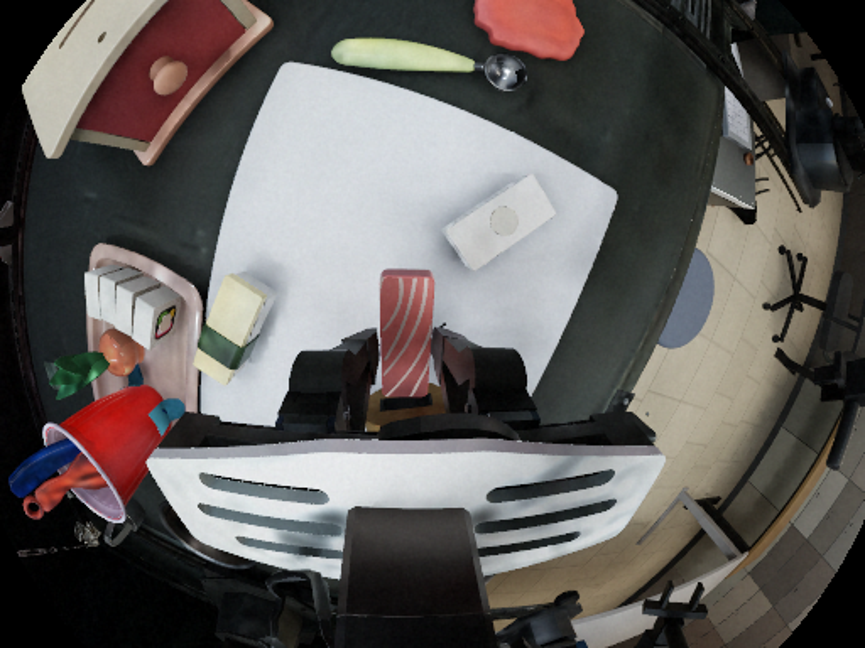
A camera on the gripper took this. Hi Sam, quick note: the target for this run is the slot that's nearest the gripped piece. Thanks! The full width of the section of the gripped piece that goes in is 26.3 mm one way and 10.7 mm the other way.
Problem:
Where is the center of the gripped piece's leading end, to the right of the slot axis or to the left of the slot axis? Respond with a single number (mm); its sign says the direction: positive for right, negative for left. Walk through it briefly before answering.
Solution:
Leading end at [404, 391], slot at [405, 402]
Gap along the axis ≈ 7.9 mm
Pushed straight in, it lands at [406, 402]
Its miss has a component of 0.7 px right
Scale that way ≈ 1.64 px/mm
Offset = 0.7 / 1.64 = 0.4 mm
So: +0.4

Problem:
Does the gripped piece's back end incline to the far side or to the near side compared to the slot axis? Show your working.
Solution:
If it were straight, the gripped piece would be seen about 60° from end-on
It's seen about 48° from end-on
Its back end leans 60 - 48 = 12° to the near side, so its leading end points to the far side
So: Near side

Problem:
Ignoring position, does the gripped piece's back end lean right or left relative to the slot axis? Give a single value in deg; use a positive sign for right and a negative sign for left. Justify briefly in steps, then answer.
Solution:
Leading end at [404, 391]
50 mm back along its center line: [406, 318]
If it were straight, that would be at [393, 311]
The difference has a component of 11.4 px right
At about 1.89 px/mm, that's 11.4 / 1.89 = 6.0 mm
Its back end leans asin(6.0 / 50) = 7° that way, so its leading end points left
So: +7

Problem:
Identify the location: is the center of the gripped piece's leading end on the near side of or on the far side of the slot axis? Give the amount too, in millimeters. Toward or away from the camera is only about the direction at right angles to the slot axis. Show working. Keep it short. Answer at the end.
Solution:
Leading end at [404, 391], slot at [405, 402]
Gap along the axis ≈ 7.9 mm
Pushed straight in, it lands at [406, 402]
Its miss has a component of 0.5 px to the near side
Scale that way ≈ 0.85 px/mm
Offset = 0.5 / 0.85 = 0.6 mm
So: 0.6 mm to the near side

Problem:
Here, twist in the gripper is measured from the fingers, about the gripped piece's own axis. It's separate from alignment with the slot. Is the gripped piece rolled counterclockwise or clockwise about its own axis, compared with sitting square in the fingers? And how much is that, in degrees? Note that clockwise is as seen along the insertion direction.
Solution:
1 degree counterclockwise

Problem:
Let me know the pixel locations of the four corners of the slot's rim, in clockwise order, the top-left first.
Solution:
[383, 399], [428, 394], [430, 405], [382, 410]

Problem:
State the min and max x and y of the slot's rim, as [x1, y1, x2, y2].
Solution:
[382, 394, 430, 410]

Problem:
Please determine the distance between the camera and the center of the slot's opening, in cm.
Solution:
20.1 cm

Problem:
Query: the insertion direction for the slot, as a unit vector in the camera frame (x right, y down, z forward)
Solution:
[0.09, 0.94, 0.32]

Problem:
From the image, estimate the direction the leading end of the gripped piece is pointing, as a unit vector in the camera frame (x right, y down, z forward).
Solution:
[-0.06, 0.87, 0.49]

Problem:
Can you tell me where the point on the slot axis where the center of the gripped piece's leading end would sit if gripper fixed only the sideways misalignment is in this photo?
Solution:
[404, 391]
